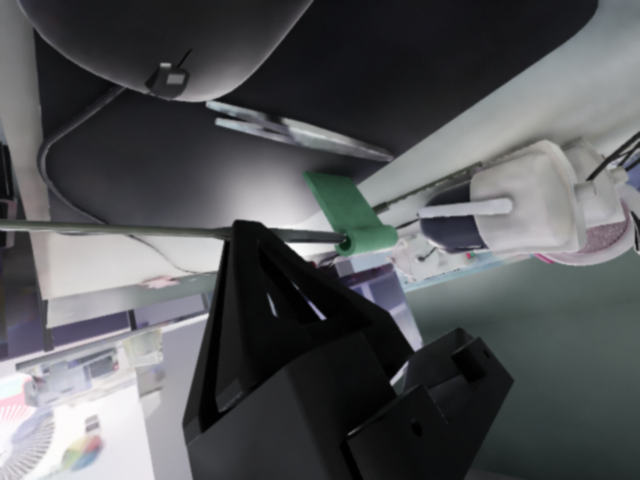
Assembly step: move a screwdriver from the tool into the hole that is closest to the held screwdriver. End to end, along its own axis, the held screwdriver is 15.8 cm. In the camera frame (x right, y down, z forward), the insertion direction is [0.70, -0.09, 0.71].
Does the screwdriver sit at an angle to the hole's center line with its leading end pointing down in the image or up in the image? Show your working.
Leading end at (342, 238)
50 mm back along its center line: (286, 236)
If it were straight, that would be at (285, 245)
The difference has a component of 9.3 px up in the image
At about 1.8 px/mm, that's 9.3 / 1.8 = 5.2 mm
Its rear end leans asin(5.2 / 50) = 6° that way, so its leading end points down in the image
So: Down
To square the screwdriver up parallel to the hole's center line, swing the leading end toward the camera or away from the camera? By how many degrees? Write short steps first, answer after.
Leading end at (342, 238)
50 mm back along its center line: (286, 236)
If it were straight, that would be at (285, 245)
The difference has a component of 1.5 px toward the camera
At about 1.12 px/mm, that's 1.5 / 1.12 = 1.3 mm
Its rear end leans asin(1.3 / 50) = 1° that way, so its leading end points away from the camera
So: 1 degree toward
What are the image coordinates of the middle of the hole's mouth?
(344, 242)
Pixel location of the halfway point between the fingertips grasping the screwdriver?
(242, 228)
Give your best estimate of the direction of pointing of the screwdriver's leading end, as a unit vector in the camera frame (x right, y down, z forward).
[0.69, 0.02, 0.73]
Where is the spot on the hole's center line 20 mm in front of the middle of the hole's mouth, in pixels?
(324, 245)
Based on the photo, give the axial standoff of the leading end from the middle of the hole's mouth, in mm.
1.9
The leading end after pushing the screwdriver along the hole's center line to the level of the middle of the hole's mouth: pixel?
(344, 238)
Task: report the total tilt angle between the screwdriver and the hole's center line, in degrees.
6
